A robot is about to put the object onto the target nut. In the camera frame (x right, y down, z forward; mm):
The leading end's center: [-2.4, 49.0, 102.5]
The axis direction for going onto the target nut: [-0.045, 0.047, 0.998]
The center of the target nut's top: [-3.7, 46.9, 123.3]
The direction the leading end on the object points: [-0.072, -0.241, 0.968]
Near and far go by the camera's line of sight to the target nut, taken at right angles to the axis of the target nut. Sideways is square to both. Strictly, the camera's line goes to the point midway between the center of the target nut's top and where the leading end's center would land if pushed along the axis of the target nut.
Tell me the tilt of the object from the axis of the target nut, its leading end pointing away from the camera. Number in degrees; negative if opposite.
-17

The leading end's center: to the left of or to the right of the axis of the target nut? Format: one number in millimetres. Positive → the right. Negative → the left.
0.2

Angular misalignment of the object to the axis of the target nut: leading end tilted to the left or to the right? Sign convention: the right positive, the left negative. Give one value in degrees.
-1

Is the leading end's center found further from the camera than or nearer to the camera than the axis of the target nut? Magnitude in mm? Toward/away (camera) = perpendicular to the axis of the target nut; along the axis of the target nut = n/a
3.1 mm further
